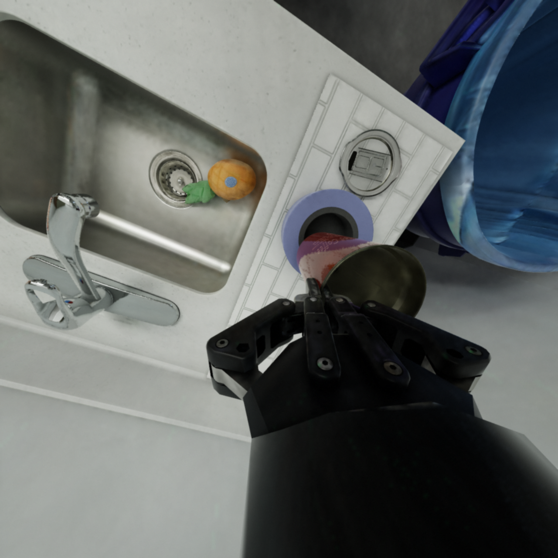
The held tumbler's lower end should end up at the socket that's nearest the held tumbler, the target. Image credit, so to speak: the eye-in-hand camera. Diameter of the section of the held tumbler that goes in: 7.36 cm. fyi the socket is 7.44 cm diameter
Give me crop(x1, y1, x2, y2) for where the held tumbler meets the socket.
crop(270, 170, 410, 310)
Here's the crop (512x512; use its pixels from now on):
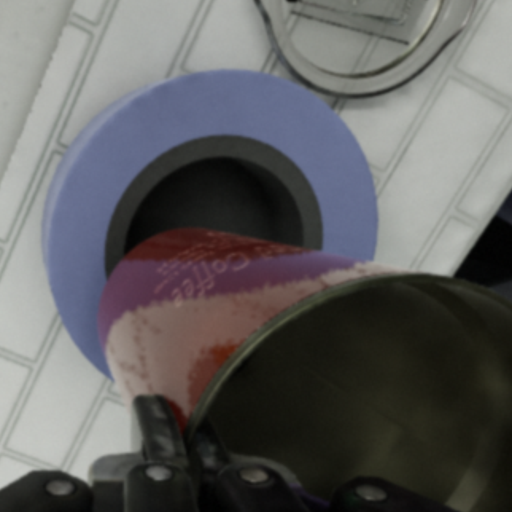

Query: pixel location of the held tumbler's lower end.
(182, 315)

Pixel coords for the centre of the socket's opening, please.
(213, 252)

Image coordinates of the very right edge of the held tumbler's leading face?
(266, 313)

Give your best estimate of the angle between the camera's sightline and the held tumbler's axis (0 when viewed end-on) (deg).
22°

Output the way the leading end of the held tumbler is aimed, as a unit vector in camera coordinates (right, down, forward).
[-0.10, -0.35, 0.93]

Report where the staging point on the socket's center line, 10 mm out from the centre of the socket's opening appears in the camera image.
(220, 256)

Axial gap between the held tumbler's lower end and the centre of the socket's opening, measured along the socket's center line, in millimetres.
16.7 mm

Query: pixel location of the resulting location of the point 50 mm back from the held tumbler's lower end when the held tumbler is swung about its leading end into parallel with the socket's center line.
(218, 355)

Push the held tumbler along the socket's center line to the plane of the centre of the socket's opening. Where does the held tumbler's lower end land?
(172, 305)

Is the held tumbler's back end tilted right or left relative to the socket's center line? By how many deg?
Right, 3°

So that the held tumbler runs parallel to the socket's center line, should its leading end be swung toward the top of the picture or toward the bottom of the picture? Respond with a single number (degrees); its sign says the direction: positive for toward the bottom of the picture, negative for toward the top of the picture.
-1

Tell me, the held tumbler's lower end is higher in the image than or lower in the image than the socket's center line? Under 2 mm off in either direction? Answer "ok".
Lower

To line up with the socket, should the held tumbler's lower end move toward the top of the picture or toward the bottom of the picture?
Up
